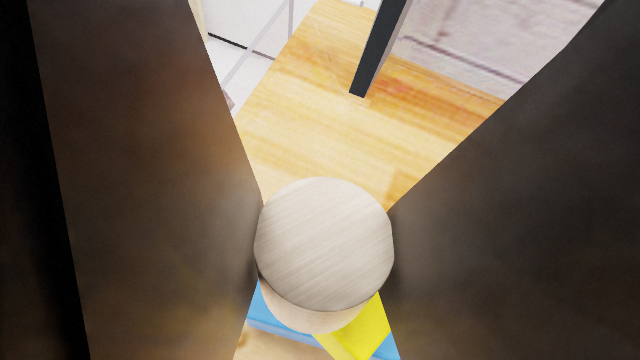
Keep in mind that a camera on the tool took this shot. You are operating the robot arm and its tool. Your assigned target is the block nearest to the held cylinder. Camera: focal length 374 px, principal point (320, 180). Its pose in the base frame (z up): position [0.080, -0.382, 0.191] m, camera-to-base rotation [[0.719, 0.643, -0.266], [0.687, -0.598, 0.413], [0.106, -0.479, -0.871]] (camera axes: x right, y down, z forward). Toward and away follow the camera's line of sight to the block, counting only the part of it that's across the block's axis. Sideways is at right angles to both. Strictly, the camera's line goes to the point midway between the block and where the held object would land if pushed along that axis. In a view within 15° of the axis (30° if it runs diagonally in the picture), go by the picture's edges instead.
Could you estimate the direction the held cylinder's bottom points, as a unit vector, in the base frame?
[0.04, -0.01, -1.00]

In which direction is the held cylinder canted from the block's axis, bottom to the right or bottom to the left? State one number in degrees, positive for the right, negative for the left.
2.1

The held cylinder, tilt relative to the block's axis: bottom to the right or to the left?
Right

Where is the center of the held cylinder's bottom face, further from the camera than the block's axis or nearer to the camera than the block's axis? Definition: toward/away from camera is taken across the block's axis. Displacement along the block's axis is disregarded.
Nearer

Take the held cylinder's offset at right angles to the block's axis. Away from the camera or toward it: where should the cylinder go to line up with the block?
Away from it

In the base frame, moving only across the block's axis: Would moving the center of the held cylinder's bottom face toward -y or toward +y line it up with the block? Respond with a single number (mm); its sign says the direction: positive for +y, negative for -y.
9

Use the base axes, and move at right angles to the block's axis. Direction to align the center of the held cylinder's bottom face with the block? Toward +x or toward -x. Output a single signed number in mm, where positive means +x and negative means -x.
9

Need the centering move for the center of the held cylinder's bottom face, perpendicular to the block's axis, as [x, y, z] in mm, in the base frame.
[8.9, 8.8, 0.0]

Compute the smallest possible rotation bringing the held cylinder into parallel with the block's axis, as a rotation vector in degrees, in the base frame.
[0, 2, 0]
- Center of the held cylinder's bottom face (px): (315, 276)
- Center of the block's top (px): (355, 281)
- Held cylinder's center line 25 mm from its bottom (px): (323, 243)
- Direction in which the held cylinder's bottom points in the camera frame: [-0.08, 0.51, 0.86]
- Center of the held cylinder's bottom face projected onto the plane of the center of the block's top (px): (313, 281)
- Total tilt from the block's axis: 2.2°
